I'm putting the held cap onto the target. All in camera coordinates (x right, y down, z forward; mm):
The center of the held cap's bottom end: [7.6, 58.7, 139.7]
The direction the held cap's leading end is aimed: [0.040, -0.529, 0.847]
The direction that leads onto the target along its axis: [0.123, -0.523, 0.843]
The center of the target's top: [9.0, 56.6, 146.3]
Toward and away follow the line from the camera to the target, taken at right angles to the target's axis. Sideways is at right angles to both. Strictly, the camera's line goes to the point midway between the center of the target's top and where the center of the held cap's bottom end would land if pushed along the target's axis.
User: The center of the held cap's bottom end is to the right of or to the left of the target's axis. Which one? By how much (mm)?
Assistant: 1 mm left
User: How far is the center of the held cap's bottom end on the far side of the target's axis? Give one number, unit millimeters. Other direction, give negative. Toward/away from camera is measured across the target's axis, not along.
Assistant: -2
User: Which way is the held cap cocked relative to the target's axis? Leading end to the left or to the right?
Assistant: left
